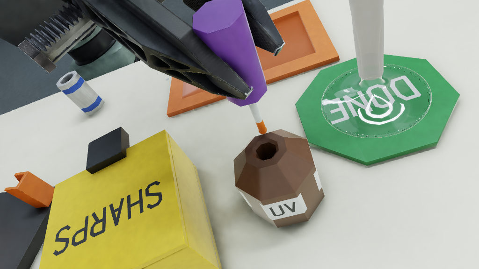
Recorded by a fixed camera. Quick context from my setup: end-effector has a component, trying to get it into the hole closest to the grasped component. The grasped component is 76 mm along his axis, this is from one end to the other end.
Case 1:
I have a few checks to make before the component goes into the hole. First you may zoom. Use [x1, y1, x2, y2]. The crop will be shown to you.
[210, 60, 320, 170]
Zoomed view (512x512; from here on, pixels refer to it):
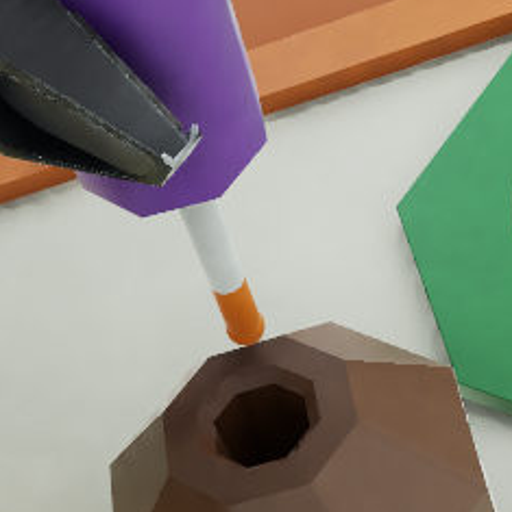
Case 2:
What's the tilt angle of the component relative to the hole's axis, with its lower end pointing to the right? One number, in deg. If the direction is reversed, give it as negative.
-2
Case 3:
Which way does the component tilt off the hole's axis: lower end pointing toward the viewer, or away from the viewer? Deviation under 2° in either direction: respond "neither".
Away
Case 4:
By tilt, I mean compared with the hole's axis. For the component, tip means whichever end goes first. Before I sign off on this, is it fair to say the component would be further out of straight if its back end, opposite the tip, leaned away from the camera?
No
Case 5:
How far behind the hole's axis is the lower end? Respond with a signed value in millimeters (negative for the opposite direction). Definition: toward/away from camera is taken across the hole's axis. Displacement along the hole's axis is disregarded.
9.9
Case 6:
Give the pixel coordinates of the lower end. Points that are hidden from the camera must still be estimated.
[249, 336]
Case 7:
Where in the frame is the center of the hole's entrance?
[256, 417]
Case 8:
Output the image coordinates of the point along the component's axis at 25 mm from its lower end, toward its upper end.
[198, 207]
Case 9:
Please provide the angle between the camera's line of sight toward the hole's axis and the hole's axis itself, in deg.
41°
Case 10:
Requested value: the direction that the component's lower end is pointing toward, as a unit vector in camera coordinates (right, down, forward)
[0.27, 0.52, 0.81]
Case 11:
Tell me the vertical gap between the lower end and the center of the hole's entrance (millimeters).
2.1 mm
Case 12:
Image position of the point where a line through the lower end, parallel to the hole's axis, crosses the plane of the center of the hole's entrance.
[254, 347]
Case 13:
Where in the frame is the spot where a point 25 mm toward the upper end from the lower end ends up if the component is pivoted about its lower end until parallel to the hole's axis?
[178, 186]
